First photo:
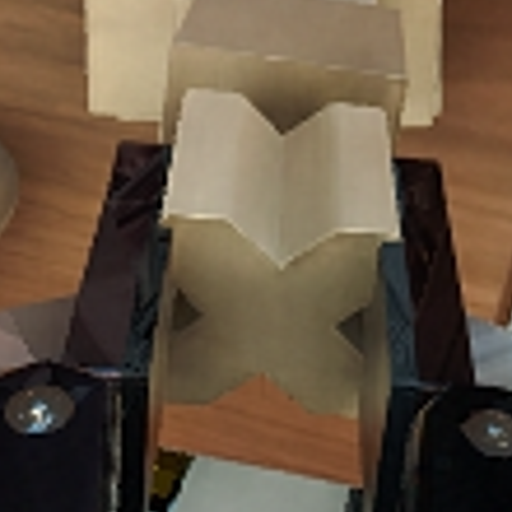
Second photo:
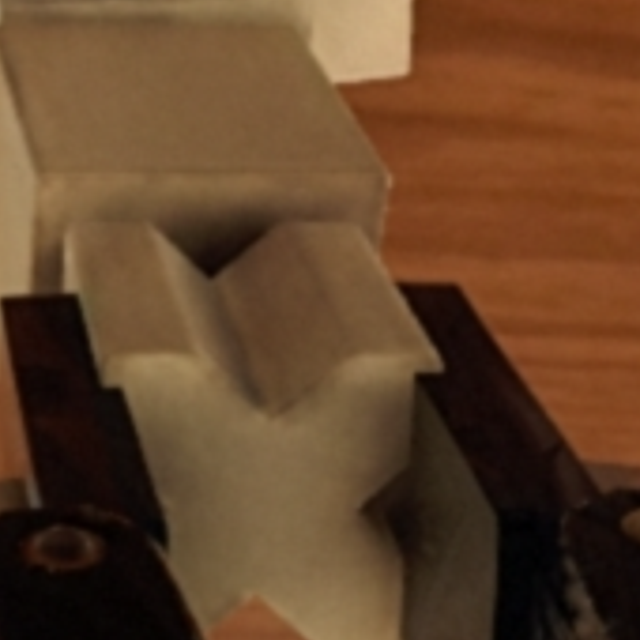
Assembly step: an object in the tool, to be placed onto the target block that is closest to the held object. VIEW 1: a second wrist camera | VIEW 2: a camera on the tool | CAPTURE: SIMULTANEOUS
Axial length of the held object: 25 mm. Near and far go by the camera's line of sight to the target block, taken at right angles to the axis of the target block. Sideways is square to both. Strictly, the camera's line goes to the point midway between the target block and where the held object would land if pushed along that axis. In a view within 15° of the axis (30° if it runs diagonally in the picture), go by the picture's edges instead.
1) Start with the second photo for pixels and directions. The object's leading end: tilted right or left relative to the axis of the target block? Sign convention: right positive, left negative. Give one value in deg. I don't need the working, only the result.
0

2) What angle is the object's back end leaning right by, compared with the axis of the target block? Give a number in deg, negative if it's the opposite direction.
0

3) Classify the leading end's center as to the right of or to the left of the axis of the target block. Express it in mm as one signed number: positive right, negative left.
0

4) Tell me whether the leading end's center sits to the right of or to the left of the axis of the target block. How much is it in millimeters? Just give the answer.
0 mm

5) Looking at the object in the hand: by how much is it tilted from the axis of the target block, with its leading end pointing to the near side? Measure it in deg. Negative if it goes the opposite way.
-9
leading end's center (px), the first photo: (275, 183)
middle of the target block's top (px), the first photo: (273, 168)
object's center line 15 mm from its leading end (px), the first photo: (272, 260)
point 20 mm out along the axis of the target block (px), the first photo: (259, 246)
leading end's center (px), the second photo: (204, 357)
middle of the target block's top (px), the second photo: (199, 328)
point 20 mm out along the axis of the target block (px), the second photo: (258, 472)
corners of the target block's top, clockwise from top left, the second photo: (36, 175), (396, 173), (349, 468), (12, 475)
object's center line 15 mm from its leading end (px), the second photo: (238, 442)
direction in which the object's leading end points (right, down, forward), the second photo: [-0.01, -0.30, 0.95]
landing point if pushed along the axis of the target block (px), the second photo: (193, 329)
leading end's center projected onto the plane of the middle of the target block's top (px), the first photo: (278, 168)

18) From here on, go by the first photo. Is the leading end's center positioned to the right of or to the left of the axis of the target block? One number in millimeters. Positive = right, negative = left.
0
